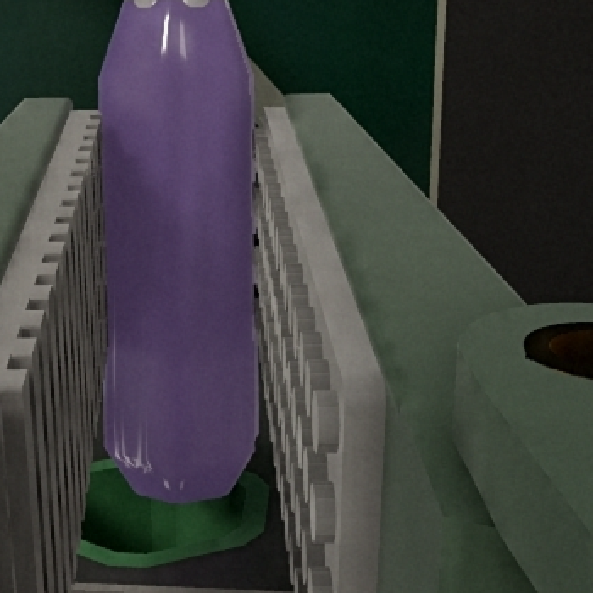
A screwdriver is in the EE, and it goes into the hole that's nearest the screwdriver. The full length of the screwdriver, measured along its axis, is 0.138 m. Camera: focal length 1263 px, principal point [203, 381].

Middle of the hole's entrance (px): [148, 503]
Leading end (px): [183, 485]
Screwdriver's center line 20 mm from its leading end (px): [180, 295]
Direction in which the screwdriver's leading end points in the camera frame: [0.01, 0.97, 0.25]
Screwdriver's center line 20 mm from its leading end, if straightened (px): [179, 300]
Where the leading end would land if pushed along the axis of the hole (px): [184, 506]
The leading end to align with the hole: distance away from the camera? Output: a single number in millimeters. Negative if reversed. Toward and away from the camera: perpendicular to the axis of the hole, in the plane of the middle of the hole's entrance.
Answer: +0.9
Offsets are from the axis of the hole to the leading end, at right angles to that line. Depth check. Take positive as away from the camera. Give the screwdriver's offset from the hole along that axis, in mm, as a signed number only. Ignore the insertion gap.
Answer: -0.9
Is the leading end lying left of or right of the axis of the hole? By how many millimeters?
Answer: 3.7 mm right
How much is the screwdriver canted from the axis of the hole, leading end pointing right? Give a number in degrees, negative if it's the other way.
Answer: -1
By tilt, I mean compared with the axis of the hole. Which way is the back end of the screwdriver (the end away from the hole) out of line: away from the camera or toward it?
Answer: Away from the camera
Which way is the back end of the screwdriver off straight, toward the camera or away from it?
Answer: Away from the camera, by 7°.
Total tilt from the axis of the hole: 7 degrees
